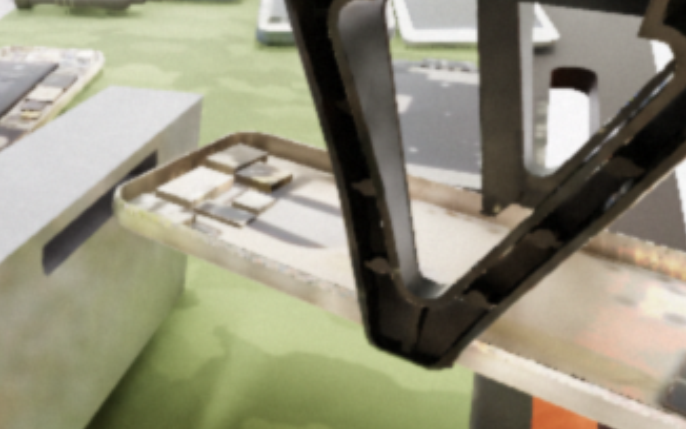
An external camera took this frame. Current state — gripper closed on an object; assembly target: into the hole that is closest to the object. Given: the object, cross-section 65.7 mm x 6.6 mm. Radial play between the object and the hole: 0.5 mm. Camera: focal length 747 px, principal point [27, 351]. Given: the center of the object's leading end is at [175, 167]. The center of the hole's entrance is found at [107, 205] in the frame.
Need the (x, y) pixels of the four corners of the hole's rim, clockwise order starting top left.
[42, 246], [158, 147], [156, 175], [42, 281]
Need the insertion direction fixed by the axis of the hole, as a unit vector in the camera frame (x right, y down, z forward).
[-0.88, -0.24, 0.41]
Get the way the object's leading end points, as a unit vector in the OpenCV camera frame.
[-0.73, -0.42, 0.54]
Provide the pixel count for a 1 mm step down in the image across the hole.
4.4
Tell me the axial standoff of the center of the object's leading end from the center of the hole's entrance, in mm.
6.9 mm
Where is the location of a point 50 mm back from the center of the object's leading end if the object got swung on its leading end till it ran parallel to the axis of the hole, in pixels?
[387, 197]
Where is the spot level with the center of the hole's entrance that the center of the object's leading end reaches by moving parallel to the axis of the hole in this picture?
[150, 163]
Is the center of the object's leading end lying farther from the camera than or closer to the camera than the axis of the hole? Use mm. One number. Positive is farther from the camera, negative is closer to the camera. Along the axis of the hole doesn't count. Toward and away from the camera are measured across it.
+25.3
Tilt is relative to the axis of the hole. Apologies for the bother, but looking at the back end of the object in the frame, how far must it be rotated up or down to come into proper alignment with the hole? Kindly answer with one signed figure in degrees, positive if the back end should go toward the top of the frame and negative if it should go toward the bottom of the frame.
+10°
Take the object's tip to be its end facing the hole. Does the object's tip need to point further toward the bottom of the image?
Yes
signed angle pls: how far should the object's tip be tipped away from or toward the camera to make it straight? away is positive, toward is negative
-12°
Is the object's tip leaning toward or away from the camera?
It's leaning away from the camera.
